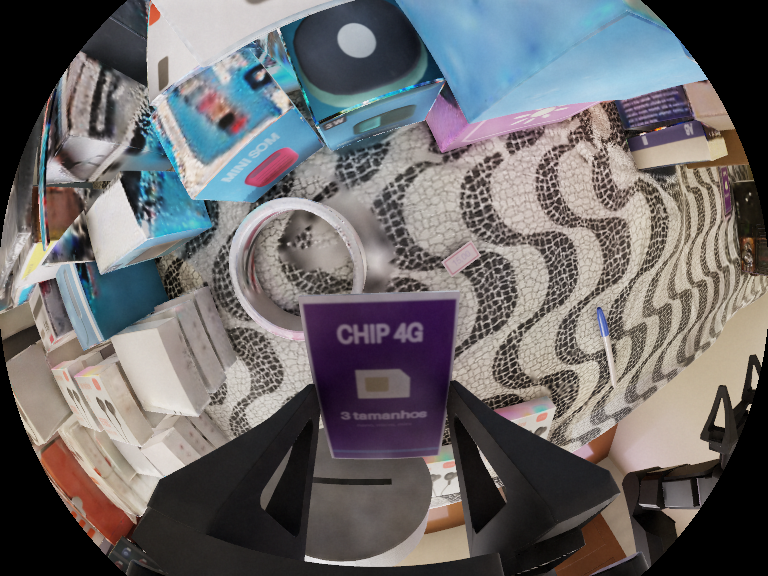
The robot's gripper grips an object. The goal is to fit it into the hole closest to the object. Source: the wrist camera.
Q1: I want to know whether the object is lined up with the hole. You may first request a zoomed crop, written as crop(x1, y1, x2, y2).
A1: crop(240, 180, 600, 540)
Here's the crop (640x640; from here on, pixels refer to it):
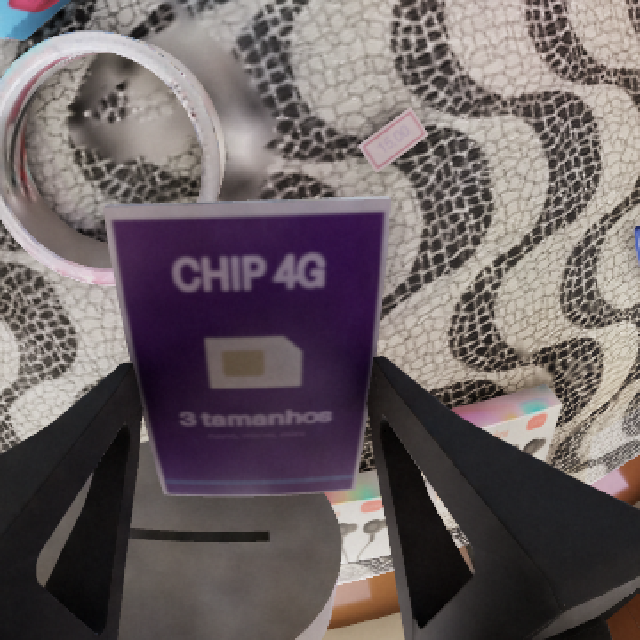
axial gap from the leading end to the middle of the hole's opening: 27 mm
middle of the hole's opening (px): (180, 536)
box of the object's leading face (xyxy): [164, 485, 354, 494]

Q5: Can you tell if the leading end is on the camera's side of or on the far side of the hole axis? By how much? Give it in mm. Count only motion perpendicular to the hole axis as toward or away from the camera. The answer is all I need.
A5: camera's side, 6 mm

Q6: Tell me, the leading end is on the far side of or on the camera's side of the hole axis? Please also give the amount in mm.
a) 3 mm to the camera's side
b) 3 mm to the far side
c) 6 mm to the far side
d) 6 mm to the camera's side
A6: d

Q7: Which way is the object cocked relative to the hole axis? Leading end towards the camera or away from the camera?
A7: away
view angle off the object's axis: 35°
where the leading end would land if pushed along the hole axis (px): (261, 540)
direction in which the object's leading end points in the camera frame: [0.03, 0.95, 0.31]

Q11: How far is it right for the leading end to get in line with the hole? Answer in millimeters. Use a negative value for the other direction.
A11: -27
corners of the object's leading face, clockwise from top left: (165, 490), (353, 485), (354, 489), (164, 494)
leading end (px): (259, 493)
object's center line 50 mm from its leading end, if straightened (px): (251, 361)
